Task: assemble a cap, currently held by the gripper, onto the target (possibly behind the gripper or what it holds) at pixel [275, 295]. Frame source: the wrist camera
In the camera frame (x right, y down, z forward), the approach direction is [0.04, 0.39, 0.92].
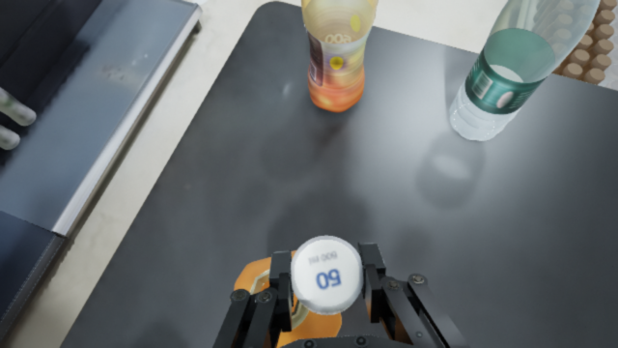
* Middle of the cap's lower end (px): [326, 278]
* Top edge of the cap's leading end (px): [325, 244]
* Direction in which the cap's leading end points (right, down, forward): [0.04, 0.39, 0.92]

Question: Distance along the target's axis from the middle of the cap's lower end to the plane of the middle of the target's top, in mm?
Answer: Hard to tell from nearly end-on: probably 0 to 17 mm. A side view would help.
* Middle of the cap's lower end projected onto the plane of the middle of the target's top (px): [326, 281]

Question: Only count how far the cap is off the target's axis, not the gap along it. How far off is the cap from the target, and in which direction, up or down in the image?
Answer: 6.6 mm up

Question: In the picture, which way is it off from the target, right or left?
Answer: right

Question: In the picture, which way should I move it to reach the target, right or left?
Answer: left

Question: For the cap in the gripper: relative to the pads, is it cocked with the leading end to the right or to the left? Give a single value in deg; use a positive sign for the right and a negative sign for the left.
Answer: 0

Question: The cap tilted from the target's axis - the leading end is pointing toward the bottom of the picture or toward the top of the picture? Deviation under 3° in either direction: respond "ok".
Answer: ok
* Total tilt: 1°
